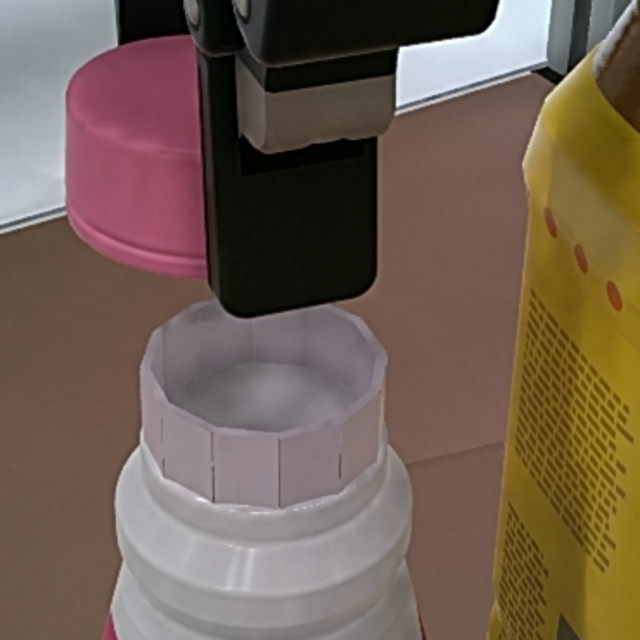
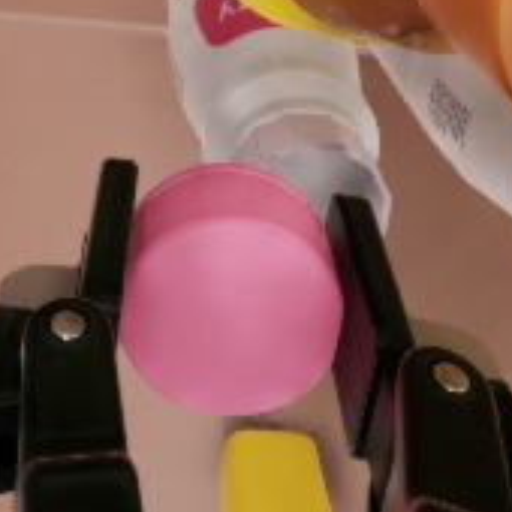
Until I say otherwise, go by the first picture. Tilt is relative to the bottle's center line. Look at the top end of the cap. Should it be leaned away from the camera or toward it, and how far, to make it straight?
Toward the camera, 4 degrees

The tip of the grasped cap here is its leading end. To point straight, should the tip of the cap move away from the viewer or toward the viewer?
away

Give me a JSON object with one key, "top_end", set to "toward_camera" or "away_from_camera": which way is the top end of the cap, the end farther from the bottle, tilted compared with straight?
{"top_end": "away_from_camera"}

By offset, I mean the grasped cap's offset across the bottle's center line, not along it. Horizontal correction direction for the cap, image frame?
right

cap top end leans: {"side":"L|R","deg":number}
{"side":"R","deg":2}

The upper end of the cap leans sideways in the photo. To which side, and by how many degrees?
Right, 2°

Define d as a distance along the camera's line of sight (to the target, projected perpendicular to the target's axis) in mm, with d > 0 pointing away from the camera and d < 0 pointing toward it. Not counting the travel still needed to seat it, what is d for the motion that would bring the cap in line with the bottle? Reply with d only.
-18.2

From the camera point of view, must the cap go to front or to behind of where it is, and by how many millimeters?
To front, 18.2 mm

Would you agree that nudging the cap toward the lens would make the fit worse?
No
